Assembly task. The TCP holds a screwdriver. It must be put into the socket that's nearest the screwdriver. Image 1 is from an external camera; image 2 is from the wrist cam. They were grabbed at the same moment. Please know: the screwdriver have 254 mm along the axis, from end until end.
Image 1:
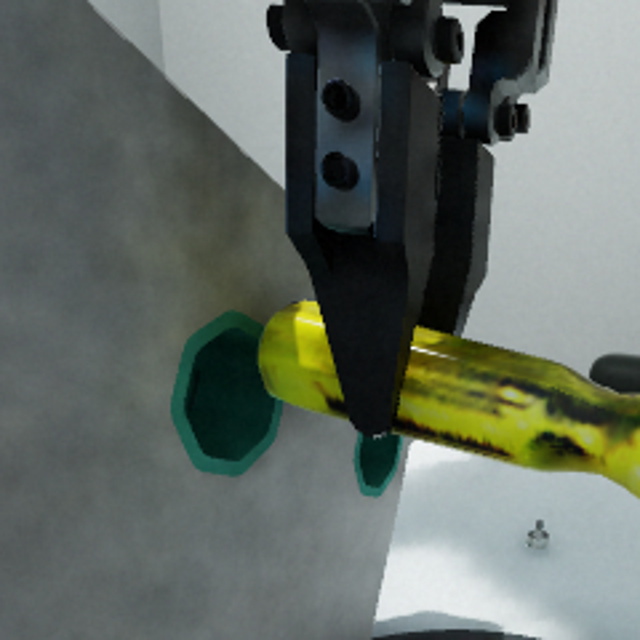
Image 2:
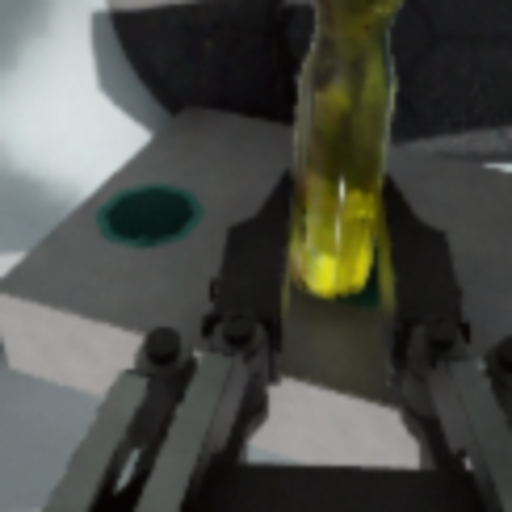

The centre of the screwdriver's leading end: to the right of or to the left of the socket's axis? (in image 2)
Left
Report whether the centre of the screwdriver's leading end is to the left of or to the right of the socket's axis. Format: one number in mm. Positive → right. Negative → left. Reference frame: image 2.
-9.0
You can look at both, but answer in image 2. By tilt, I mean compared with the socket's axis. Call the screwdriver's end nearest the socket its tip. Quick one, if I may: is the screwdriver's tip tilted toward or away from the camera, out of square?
Toward
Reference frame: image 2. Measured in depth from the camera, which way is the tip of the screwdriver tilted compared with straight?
Toward the camera
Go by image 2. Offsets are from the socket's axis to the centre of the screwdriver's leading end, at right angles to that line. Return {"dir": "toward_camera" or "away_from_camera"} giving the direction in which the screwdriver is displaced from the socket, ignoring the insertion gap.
{"dir": "toward_camera"}
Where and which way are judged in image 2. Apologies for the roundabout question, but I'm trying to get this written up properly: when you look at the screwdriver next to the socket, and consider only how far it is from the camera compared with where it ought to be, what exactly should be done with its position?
Move it farther from the camera
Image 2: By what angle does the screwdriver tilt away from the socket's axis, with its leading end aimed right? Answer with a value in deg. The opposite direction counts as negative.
-0.5
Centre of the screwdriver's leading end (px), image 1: x=280, y=347
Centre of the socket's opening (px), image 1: x=236, y=396
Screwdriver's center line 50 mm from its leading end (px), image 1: x=505, y=410
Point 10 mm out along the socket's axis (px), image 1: x=283, y=404
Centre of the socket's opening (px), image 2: x=361, y=266
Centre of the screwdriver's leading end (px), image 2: x=328, y=281
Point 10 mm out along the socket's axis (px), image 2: x=364, y=239
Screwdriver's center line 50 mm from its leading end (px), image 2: x=342, y=114
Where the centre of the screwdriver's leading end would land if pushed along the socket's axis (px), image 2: x=327, y=289
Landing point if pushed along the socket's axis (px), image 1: x=268, y=346
